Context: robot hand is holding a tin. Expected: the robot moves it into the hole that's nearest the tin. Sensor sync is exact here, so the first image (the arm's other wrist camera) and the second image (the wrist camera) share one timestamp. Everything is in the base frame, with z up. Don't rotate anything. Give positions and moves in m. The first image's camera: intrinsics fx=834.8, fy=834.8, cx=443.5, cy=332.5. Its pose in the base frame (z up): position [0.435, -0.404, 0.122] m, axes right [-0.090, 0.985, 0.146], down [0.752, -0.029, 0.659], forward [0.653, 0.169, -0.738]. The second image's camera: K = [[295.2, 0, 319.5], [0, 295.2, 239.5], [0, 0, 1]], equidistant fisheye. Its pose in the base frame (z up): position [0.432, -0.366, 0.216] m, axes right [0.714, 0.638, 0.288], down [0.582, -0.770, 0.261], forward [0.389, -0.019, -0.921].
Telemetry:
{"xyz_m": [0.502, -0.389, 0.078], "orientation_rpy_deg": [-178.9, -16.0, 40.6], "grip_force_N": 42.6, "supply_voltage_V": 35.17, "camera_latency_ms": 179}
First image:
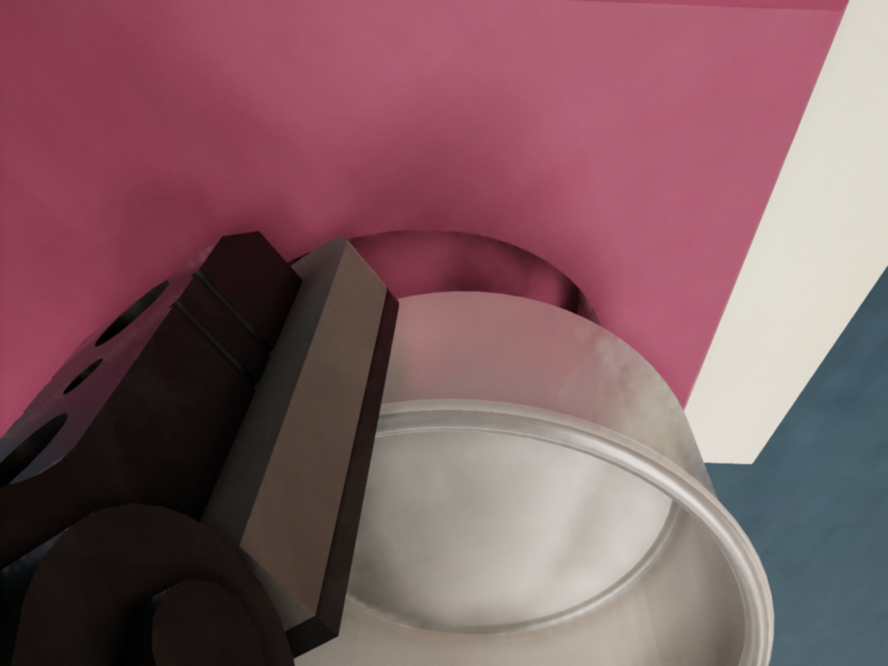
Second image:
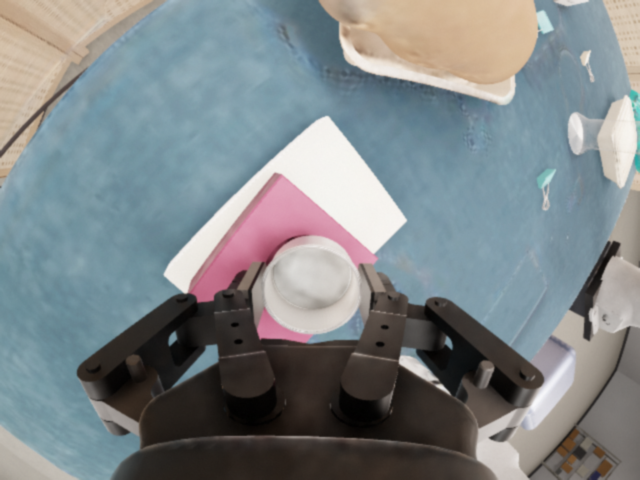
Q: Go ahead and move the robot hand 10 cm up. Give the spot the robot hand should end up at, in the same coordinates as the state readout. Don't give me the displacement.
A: [0.502, -0.389, 0.178]

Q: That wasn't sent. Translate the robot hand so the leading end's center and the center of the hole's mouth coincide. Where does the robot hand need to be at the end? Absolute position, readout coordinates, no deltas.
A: [0.505, -0.394, 0.063]
